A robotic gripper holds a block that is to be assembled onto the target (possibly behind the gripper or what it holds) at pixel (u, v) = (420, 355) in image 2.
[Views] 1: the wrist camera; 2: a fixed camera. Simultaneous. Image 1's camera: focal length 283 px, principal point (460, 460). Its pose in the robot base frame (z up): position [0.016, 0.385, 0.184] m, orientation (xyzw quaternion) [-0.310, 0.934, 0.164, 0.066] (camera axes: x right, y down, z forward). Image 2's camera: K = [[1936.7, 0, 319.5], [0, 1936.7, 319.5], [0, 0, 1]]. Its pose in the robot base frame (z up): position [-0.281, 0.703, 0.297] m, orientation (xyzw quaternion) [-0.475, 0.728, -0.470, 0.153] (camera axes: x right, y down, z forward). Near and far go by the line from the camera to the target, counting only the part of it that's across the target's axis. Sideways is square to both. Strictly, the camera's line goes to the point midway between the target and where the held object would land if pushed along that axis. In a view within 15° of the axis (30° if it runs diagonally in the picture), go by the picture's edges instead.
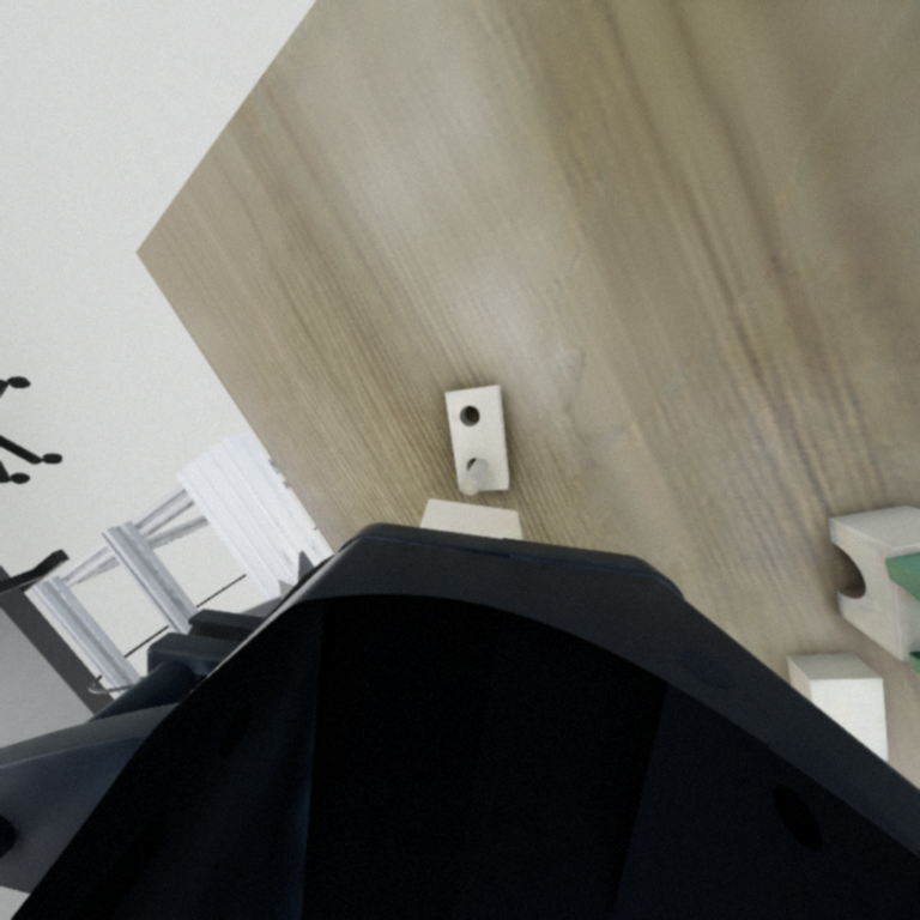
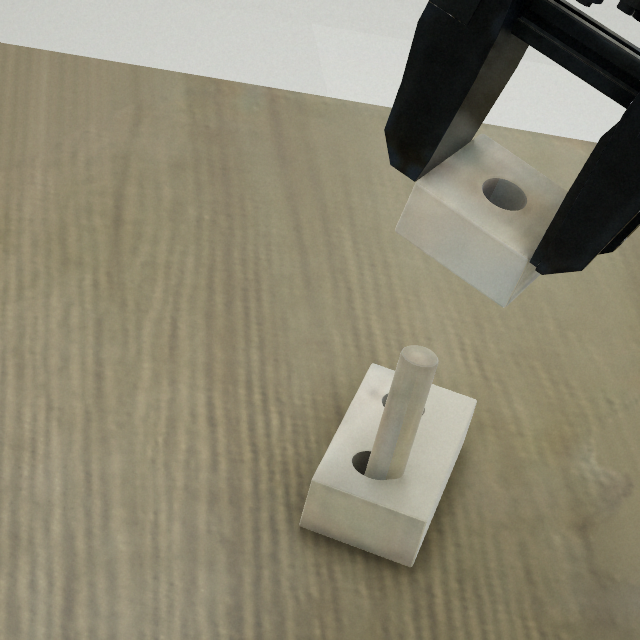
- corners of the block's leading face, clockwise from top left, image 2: (392, 232), (458, 180), (565, 253), (503, 310)
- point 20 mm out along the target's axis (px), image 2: (442, 283)
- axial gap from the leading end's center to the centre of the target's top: 36 mm
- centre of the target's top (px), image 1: (469, 487)
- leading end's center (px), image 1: (468, 538)
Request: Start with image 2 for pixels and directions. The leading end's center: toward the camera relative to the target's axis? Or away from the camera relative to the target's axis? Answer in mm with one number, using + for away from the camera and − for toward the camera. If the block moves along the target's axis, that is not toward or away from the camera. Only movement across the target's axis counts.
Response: -6
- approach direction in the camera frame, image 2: [-0.22, 0.83, 0.51]
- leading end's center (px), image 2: (480, 243)
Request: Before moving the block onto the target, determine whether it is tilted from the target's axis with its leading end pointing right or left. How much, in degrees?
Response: 7° left
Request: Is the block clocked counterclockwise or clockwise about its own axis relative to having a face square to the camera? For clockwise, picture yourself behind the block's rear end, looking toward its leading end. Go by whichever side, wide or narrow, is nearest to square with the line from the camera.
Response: clockwise
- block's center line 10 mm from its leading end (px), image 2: (496, 210)
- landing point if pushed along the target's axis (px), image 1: (483, 498)
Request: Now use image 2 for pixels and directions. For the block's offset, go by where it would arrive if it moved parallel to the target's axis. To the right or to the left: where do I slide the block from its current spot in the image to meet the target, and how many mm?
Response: To the left, 5 mm
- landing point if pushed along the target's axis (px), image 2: (438, 375)
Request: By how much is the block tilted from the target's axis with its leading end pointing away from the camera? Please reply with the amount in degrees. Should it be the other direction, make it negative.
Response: 10
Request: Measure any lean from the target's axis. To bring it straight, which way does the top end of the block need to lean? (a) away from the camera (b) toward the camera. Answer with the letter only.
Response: a
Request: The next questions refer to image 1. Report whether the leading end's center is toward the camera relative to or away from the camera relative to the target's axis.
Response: away
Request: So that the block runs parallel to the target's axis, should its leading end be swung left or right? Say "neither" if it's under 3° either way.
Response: right
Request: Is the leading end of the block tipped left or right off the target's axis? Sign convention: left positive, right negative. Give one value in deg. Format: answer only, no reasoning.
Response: 11
